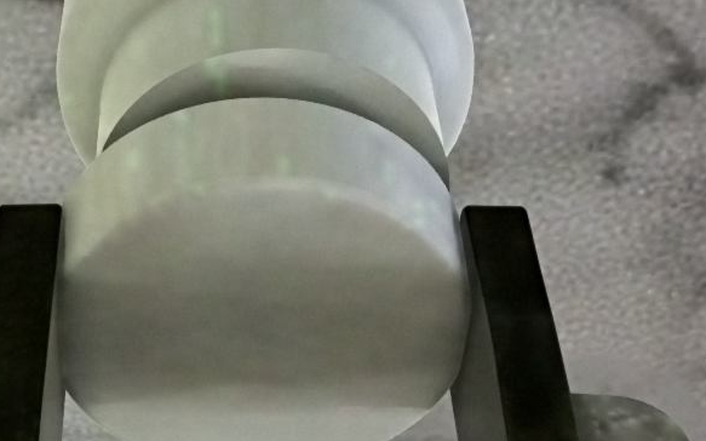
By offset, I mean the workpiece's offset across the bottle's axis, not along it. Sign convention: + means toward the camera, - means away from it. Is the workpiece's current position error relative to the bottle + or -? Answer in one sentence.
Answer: The error is -.
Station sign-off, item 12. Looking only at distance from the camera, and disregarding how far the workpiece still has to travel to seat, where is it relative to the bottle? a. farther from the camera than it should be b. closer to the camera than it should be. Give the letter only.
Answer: a
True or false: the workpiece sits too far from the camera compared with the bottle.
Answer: True
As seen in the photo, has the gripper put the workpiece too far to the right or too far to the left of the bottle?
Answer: It has put it too far to the left.
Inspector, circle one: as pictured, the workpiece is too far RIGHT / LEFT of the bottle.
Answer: Left
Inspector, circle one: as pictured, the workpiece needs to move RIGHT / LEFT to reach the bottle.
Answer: Right
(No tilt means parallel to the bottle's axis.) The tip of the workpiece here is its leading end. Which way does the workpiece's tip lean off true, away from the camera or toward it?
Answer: Toward
